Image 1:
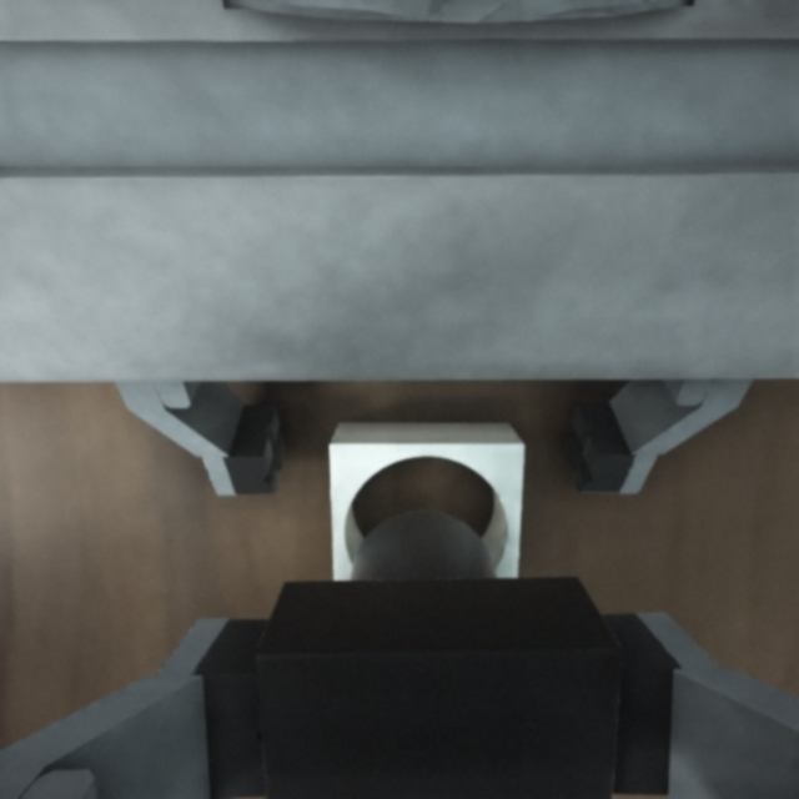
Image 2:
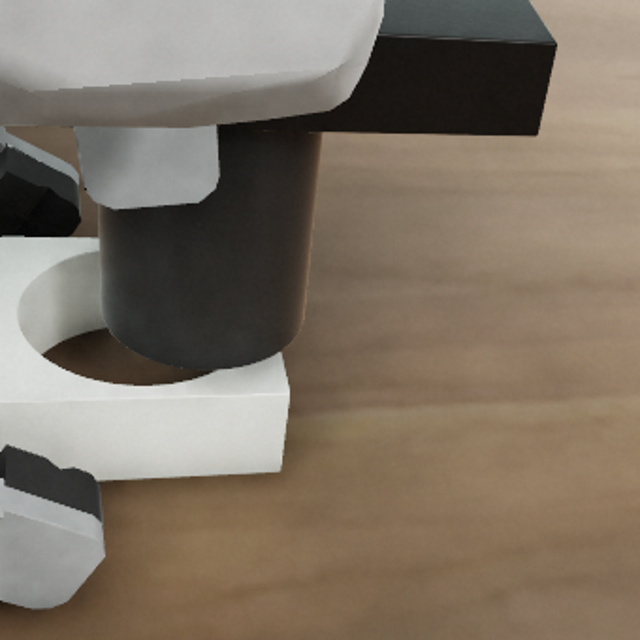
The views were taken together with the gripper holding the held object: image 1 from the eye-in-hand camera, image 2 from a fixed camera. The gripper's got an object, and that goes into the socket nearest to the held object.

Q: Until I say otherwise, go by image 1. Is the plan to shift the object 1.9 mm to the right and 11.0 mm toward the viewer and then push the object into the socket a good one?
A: Yes. It's already straight, so go ahead.
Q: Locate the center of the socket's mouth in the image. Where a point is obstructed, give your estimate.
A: [426, 533]
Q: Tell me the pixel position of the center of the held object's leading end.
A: [422, 576]
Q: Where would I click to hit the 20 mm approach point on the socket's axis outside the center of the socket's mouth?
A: [430, 576]
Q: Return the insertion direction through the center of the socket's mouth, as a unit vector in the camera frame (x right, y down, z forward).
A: [0.00, -0.22, 0.98]
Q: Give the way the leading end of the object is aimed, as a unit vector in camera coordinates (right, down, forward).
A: [0.01, -0.20, 0.98]
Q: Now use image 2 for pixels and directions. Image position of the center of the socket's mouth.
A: [140, 312]
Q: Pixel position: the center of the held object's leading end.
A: [204, 309]
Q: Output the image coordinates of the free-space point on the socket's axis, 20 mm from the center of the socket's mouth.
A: [143, 220]
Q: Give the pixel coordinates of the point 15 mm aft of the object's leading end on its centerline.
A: [207, 242]
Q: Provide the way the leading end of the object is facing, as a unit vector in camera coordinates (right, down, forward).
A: [-0.22, 0.76, 0.61]
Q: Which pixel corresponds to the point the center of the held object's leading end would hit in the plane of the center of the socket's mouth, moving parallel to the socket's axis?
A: [204, 315]
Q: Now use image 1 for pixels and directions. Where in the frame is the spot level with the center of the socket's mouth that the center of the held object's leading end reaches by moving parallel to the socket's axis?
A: [422, 573]
